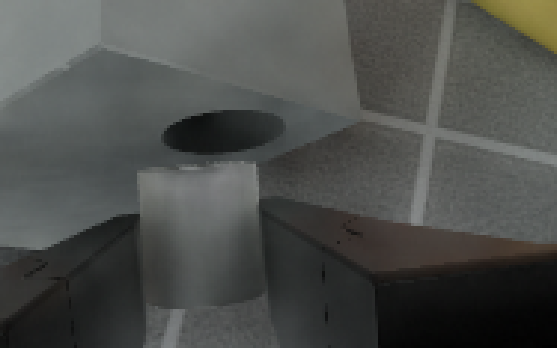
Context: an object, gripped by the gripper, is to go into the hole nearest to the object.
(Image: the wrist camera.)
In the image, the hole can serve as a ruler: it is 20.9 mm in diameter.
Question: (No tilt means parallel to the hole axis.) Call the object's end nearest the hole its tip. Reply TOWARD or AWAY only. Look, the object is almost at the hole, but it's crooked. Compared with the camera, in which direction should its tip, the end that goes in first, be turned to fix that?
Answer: AWAY
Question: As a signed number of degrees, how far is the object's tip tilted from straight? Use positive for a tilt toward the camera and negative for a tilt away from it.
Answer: +20°
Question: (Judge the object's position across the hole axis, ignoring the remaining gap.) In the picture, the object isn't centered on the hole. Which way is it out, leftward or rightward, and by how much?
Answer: Leftward, 5 mm
